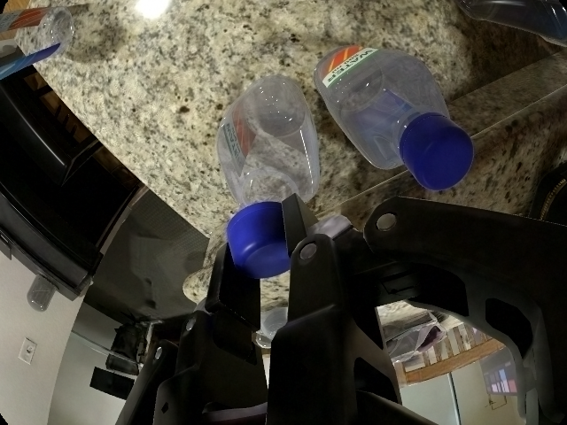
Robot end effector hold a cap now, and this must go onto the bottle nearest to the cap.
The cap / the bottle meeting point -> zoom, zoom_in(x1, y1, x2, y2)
zoom_in(220, 170, 340, 290)
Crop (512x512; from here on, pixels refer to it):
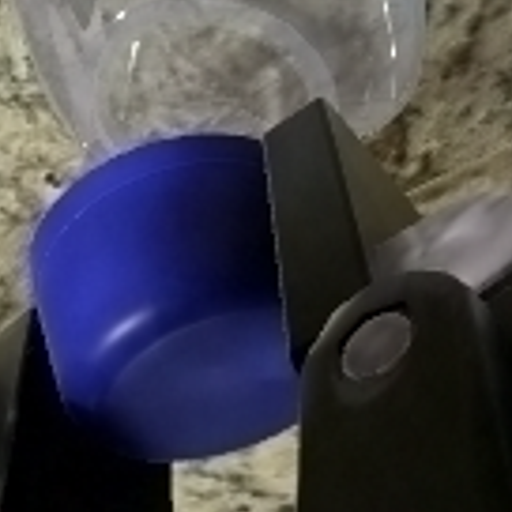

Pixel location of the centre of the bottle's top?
[194, 196]

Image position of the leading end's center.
[175, 243]

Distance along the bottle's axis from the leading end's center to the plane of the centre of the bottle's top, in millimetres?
7 mm

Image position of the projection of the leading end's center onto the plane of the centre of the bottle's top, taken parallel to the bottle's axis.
[180, 197]

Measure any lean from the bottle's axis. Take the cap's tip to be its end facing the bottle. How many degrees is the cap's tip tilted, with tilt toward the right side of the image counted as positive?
-19°

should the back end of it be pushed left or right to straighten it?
left

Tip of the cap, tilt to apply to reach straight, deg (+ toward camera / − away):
-3°

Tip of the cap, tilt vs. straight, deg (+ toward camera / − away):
3°
